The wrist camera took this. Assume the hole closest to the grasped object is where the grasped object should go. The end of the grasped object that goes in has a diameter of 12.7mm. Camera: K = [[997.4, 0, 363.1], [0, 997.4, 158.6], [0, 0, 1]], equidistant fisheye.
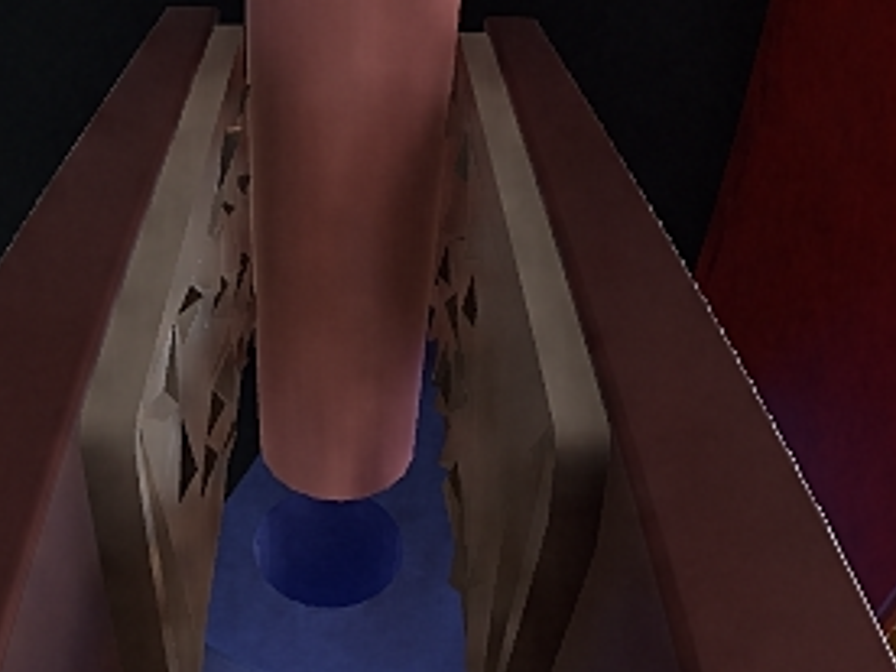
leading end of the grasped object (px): (337, 455)
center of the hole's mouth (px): (328, 545)
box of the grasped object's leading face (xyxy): [261, 403, 412, 512]
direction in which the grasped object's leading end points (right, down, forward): [-0.04, 0.86, 0.50]
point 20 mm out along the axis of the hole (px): (334, 401)
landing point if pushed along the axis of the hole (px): (332, 550)
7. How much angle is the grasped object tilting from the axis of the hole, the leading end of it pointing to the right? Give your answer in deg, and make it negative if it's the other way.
0.5
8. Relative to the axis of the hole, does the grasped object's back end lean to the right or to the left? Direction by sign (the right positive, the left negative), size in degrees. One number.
-0.5
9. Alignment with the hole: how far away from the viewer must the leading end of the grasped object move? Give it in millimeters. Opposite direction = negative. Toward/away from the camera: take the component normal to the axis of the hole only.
1
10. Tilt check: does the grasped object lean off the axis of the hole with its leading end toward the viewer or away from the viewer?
toward
